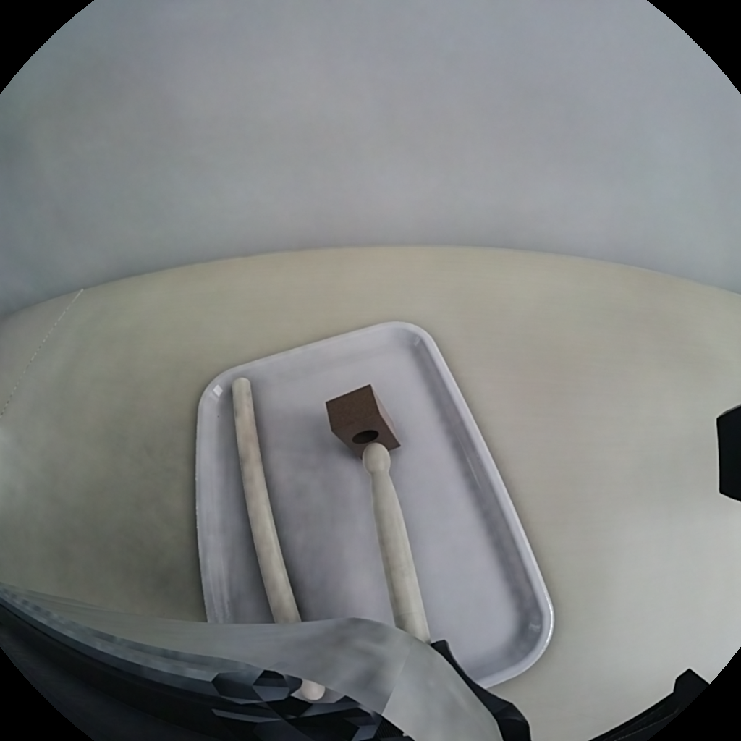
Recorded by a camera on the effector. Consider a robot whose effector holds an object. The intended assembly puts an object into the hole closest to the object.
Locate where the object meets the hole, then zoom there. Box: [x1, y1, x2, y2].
[310, 390, 470, 550]
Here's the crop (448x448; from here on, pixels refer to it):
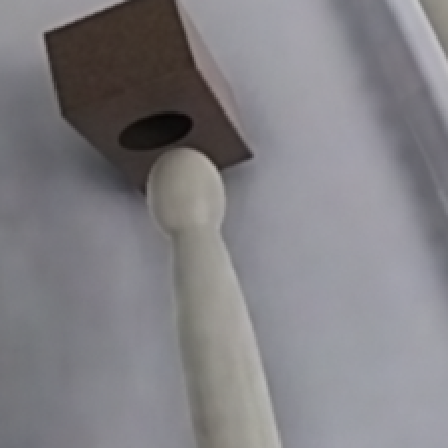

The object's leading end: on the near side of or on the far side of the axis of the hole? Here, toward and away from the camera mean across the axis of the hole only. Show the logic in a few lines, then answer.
Leading end at (176, 150), hole at (155, 132)
Gap along the axis ≈ 6.6 mm
Pushed straight in, it lands at (168, 121)
Its miss has a component of 6.9 px to the near side
Scale that way ≈ 2.23 px/mm
Offset = 6.9 / 2.23 = 3.1 mm
Final answer: near side

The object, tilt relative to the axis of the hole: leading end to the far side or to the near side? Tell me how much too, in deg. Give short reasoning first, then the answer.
If it were straight, the object would be seen about 65° from end-on
It's seen about 65° from end-on
Its back end leans 65 - 65 = 0°
Final answer: 0°

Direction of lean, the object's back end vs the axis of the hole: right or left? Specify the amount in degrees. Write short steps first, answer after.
Leading end at (176, 150)
50 mm back along its center line: (228, 403)
If it were straight, that would be at (251, 398)
The difference has a component of 23.0 px left
At about 5.85 px/mm, that's 23.0 / 5.85 = 3.9 mm
Its back end leans asin(3.9 / 50) = 4° that way, so its leading end points right
Final answer: 4° left
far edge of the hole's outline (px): (160, 147)
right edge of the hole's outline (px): (192, 121)
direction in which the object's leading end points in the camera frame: [-0.17, -0.76, 0.62]
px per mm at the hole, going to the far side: 2.2
